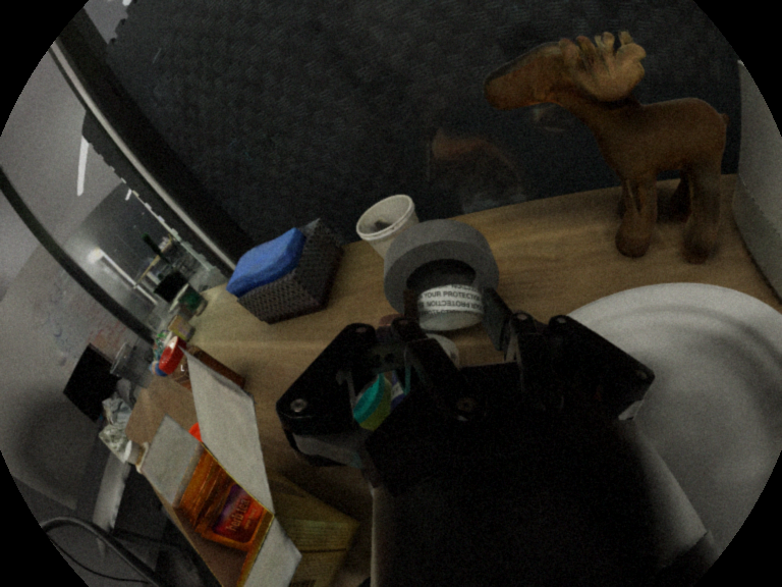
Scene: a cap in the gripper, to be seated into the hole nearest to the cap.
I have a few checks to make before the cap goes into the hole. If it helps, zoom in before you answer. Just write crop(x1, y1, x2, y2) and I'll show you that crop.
crop(370, 210, 530, 370)
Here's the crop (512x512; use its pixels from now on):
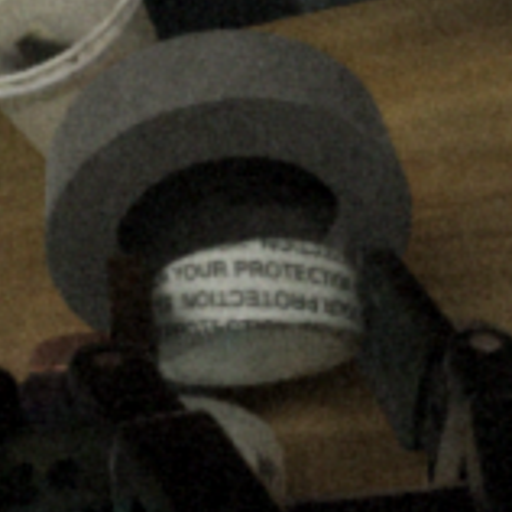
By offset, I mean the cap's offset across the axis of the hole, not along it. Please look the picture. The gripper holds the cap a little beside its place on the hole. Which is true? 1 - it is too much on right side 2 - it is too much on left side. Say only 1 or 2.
1
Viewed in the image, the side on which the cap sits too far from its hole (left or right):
Right
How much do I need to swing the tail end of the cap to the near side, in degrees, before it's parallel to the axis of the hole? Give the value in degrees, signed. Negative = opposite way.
21
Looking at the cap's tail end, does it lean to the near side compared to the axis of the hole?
no
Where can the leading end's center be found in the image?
(249, 279)
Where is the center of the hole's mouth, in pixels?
(231, 248)
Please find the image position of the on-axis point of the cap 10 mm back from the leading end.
(255, 330)
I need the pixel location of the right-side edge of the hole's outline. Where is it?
(347, 228)
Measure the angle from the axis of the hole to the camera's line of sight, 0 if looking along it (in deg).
46
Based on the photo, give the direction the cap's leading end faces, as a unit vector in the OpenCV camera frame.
[-0.04, -0.92, 0.39]
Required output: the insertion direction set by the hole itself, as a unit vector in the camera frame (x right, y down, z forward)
[0.01, -0.72, 0.69]
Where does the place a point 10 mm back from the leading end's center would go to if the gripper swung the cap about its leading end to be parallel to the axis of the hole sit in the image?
(256, 320)
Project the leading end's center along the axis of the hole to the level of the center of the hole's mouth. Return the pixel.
(243, 245)
